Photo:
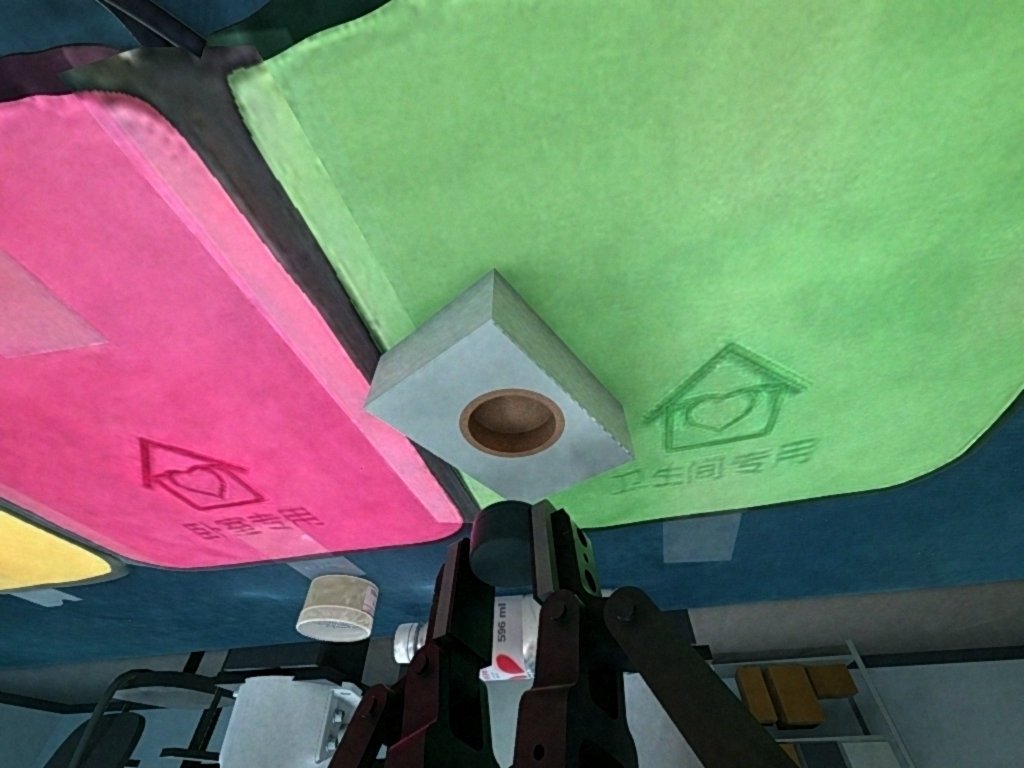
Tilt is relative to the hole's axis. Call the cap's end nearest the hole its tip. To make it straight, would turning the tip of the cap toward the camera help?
Yes
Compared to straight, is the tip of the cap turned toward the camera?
No
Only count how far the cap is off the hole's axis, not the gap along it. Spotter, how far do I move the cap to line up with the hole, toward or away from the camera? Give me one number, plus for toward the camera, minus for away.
+23.6 mm
